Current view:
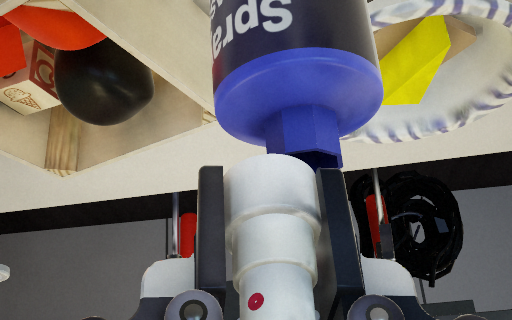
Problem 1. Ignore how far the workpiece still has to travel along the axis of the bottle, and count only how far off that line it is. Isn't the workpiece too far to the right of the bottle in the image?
No
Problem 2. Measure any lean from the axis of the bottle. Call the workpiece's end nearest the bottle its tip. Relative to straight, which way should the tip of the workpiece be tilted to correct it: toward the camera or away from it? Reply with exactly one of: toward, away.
toward
